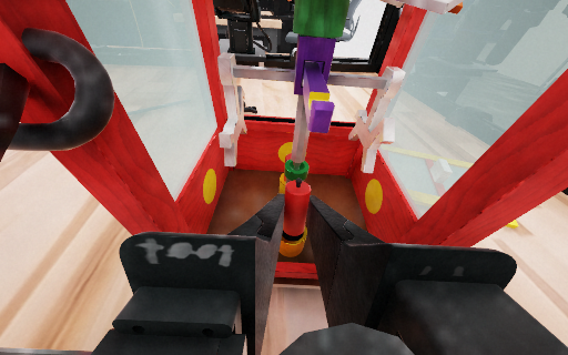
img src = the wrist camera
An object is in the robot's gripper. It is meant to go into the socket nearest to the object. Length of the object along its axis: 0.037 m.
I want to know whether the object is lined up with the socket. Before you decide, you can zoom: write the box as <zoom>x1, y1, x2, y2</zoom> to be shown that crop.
<zoom>250, 160, 370, 280</zoom>
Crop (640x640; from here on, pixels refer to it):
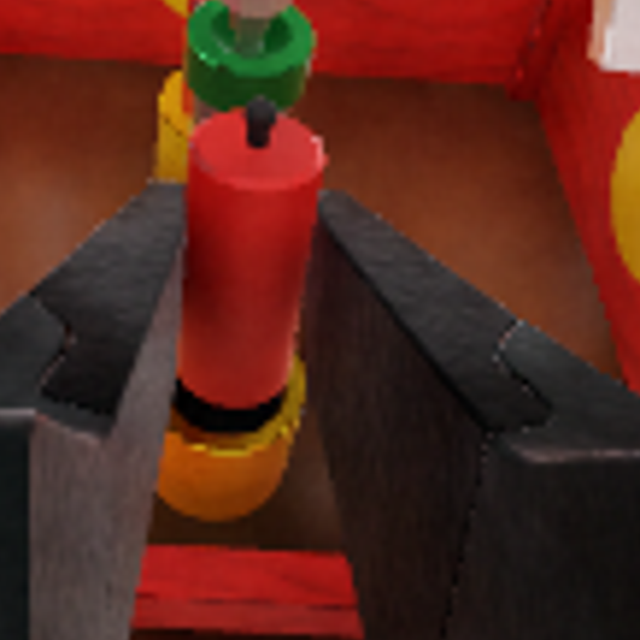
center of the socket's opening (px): [224, 375]
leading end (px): [231, 364]
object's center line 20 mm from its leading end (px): [246, 234]
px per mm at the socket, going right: 8.1
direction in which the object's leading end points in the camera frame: [-0.06, 0.85, 0.53]
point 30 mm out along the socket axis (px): [250, 220]
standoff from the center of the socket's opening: 4 mm
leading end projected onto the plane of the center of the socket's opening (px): [228, 382]
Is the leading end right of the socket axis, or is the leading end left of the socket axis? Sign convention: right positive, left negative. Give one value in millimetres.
1
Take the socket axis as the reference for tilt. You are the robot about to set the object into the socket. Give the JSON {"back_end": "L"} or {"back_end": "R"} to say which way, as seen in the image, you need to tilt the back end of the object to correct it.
{"back_end": "R"}
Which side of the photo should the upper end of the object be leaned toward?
The right.
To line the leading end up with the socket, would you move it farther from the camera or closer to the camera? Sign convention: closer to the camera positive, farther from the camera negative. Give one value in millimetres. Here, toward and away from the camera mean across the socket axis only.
-1
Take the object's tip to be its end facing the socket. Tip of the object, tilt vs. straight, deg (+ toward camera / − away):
12°
